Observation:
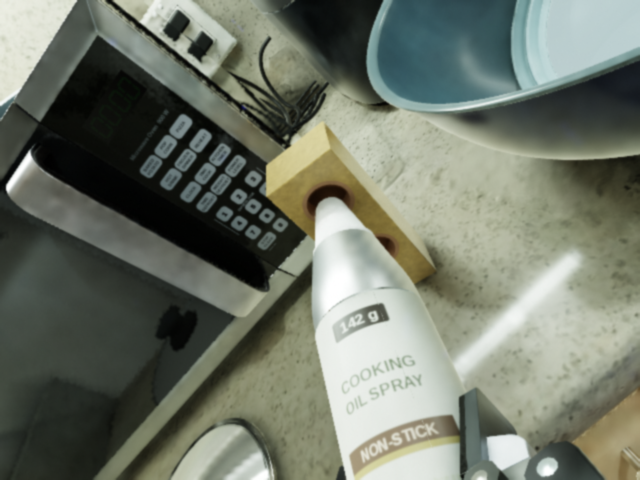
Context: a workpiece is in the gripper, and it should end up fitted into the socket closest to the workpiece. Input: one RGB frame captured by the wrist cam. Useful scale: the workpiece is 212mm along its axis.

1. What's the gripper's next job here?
Tilt the workpiece's back end 4° left and 4° towards the camera, pivoting on its leading end. Then push it straight in.

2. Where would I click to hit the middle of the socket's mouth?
(328, 203)

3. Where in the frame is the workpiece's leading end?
(329, 206)

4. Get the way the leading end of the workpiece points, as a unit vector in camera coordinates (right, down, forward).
[-0.19, -0.67, 0.72]

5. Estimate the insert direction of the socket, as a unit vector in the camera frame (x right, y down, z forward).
[-0.10, -0.63, 0.77]

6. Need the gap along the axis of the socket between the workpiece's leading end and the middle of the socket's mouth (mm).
3.2 mm

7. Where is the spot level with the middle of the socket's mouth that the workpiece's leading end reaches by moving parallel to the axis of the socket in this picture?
(328, 203)
